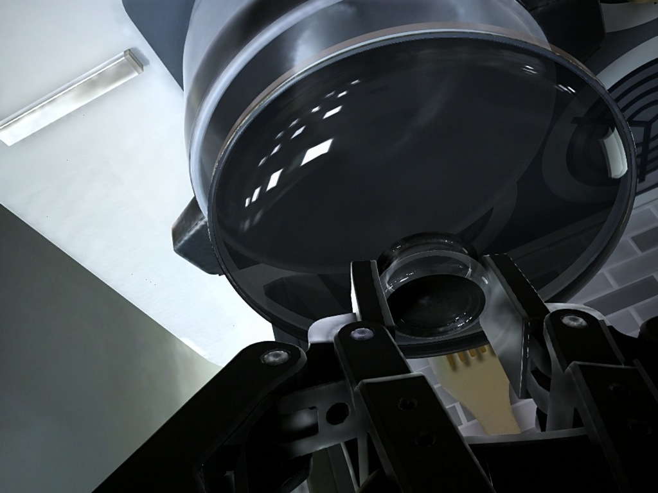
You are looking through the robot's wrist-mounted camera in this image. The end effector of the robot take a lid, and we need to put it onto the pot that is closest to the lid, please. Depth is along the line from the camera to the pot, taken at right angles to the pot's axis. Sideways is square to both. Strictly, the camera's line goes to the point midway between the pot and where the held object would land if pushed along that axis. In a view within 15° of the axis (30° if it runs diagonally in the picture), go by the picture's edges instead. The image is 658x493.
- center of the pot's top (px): (380, 158)
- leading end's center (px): (415, 216)
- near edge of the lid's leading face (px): (343, 41)
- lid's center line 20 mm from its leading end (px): (425, 264)
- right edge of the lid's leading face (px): (628, 146)
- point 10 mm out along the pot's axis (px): (390, 178)
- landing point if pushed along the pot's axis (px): (387, 154)
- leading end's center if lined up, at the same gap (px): (409, 219)

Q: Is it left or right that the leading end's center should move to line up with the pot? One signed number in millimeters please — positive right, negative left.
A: -2.3

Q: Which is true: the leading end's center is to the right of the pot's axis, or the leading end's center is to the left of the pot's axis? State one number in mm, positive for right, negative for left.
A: 2.3

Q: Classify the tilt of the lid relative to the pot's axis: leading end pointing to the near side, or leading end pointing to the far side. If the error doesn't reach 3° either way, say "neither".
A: far side

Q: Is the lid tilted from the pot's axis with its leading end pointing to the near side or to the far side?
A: far side

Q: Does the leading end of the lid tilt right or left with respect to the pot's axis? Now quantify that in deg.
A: 9.7° right
